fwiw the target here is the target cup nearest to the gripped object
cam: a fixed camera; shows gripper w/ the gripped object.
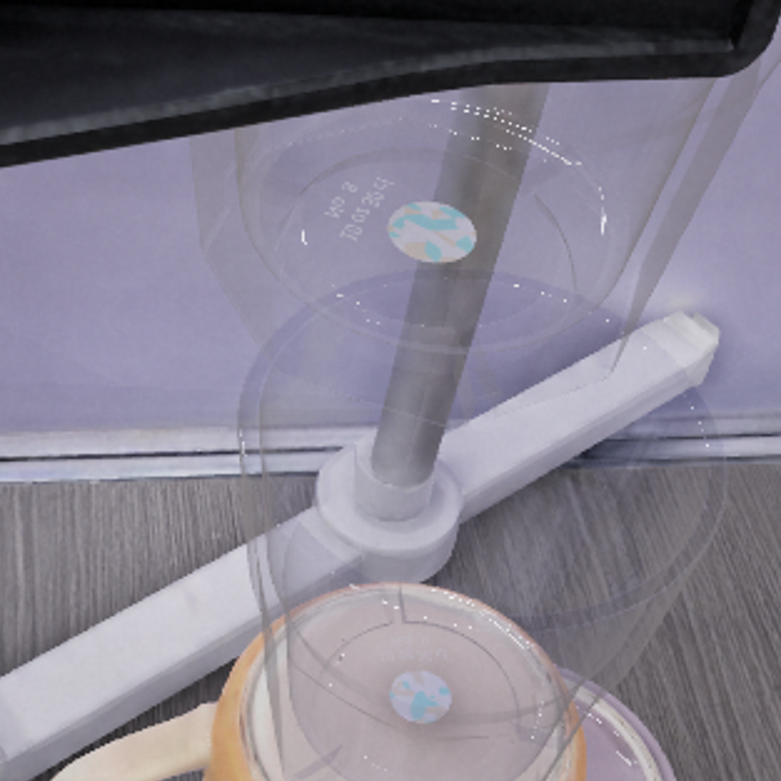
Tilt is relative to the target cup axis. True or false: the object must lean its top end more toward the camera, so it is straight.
False

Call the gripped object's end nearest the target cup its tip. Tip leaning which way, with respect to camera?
Away from the camera.

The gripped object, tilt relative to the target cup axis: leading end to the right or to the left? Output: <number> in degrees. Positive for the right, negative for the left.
-1

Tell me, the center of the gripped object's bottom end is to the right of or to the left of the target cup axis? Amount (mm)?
15 mm left

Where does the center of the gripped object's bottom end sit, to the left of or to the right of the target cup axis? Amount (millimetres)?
15 mm left
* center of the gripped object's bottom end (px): [426, 260]
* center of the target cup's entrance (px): [486, 429]
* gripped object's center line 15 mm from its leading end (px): [441, 182]
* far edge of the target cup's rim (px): [512, 284]
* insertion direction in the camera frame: [-0.13, 0.64, 0.76]
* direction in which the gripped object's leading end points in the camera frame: [-0.13, 0.60, 0.79]
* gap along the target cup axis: 33 mm
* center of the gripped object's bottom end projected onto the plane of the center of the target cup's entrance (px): [400, 409]
